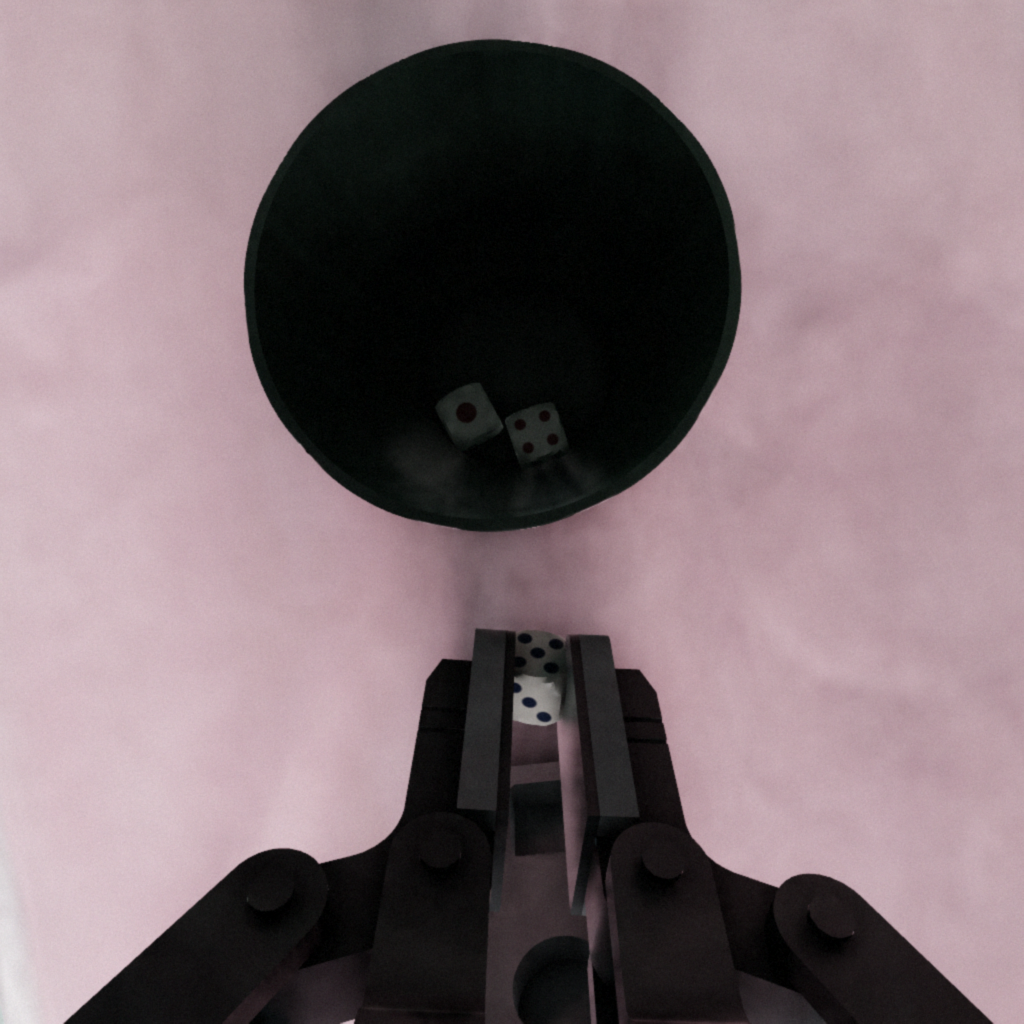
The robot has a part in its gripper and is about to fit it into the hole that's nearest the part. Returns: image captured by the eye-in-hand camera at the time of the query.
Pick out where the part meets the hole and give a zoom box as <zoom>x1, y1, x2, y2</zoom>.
<zoom>360, 600, 710, 950</zoom>
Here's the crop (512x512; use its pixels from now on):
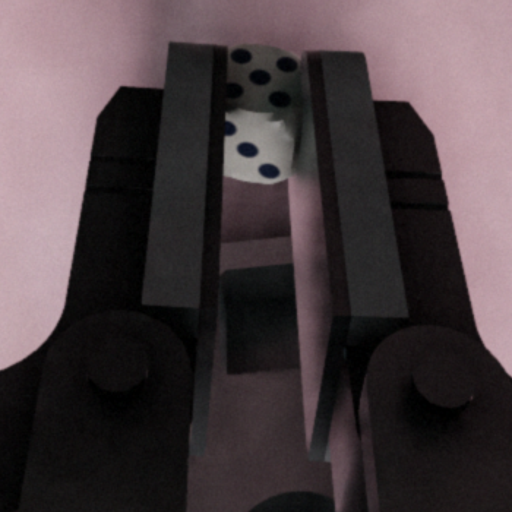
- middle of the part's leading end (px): (252, 146)
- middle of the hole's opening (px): (281, 314)
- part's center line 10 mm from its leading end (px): (258, 87)
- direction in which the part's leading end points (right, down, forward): [-0.06, 0.82, 0.57]
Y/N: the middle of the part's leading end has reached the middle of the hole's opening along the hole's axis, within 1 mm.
no
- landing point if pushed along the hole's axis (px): (282, 325)
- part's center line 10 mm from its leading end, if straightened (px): (241, 83)
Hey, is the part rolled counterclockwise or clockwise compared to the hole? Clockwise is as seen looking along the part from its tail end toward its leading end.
clockwise
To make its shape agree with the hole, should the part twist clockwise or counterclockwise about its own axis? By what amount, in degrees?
11.9° counterclockwise
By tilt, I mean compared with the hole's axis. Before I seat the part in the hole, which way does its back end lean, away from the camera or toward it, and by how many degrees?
Toward the camera, by 5.4 degrees.
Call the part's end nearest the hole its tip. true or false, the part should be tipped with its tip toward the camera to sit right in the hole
true
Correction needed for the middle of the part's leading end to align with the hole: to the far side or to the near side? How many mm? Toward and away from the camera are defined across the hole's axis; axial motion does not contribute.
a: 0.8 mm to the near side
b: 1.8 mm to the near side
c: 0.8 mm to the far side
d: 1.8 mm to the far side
d
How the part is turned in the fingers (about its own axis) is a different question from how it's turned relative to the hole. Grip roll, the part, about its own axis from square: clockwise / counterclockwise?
clockwise
